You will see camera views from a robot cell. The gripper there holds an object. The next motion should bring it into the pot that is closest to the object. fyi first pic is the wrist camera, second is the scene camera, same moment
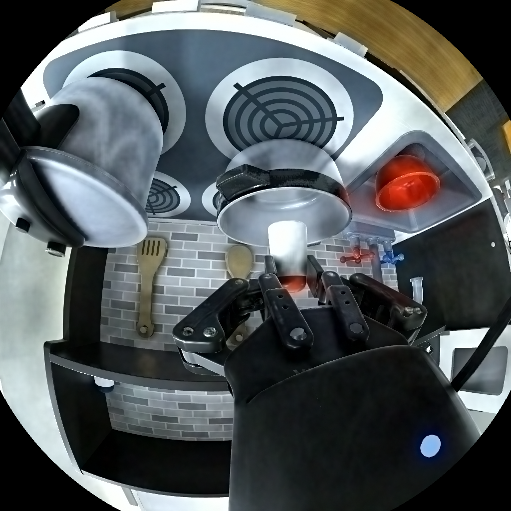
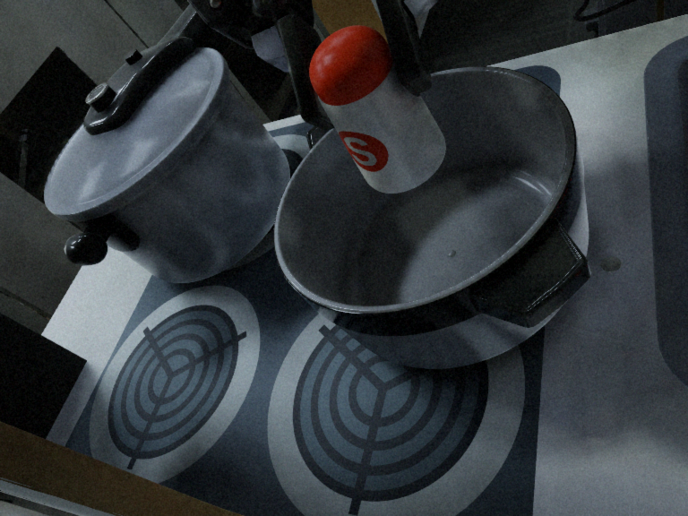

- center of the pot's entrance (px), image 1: (285, 226)
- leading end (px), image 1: (287, 226)
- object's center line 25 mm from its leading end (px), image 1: (288, 253)
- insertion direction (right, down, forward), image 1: [-0.01, -0.96, 0.28]
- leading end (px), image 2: (405, 160)
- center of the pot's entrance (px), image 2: (405, 174)
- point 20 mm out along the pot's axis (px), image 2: (384, 138)
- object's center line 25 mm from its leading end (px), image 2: (379, 116)
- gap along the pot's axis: 2.2 mm
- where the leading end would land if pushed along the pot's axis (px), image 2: (407, 164)
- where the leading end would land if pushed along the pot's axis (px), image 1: (287, 224)
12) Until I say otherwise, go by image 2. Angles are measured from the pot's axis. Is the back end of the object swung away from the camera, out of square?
No
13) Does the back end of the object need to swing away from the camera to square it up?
Yes
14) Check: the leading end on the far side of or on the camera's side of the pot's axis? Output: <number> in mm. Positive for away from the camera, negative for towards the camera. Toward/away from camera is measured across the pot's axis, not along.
4.9
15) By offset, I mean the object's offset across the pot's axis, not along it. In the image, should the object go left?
Yes
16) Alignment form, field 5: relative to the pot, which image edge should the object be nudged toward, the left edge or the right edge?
Left edge
